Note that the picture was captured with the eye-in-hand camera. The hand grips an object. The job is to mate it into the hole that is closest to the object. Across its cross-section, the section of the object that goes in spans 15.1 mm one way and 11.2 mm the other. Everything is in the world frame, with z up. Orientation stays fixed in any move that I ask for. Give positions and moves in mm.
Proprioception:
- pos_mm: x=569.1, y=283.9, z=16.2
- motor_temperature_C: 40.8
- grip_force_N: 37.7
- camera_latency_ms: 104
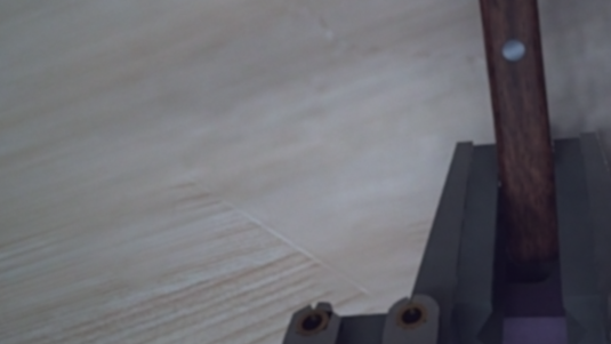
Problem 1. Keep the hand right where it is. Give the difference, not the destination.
x=0.0, y=0.0, z=0.0
